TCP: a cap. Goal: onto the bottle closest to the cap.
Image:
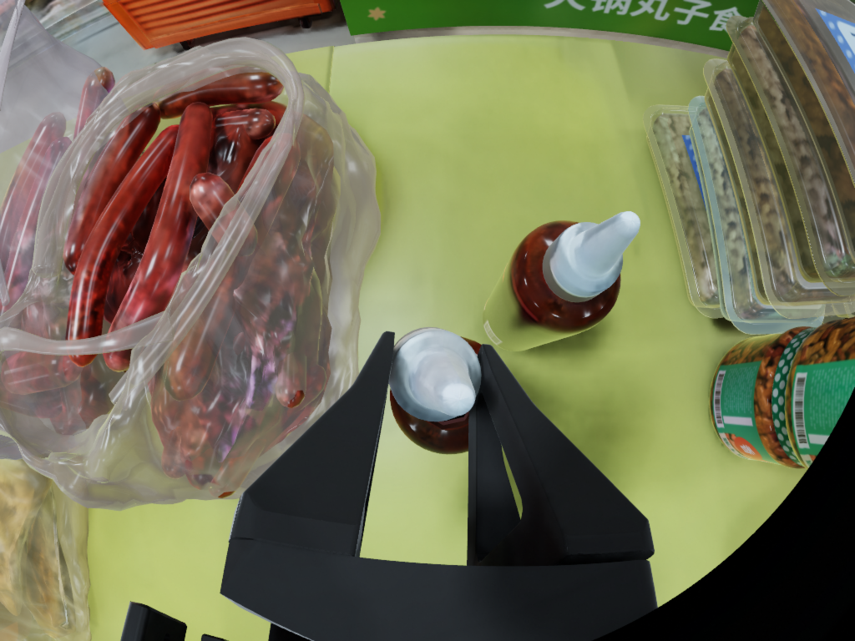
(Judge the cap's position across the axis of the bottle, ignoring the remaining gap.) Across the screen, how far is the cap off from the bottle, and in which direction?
6 mm to the left
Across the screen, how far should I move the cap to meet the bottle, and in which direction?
6 mm to the right
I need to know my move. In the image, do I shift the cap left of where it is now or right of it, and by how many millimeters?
Right of it, 6 mm
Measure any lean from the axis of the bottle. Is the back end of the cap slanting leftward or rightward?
It slants rightward.
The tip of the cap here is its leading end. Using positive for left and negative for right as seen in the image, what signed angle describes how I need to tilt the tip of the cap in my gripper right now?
-9.5°
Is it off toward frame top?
Yes
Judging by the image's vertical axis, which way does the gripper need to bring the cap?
Down
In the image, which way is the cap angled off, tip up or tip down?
Tip up
